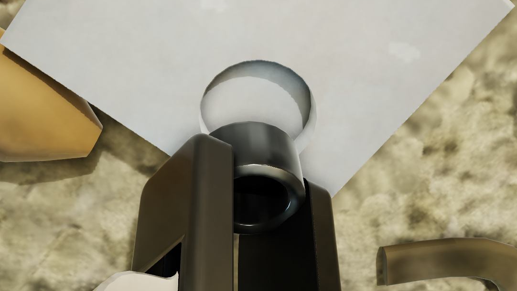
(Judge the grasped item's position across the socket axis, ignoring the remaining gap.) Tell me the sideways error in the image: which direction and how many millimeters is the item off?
Left, 3 mm
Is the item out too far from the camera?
Yes
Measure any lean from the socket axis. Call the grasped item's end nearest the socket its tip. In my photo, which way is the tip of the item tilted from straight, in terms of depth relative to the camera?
Toward the camera
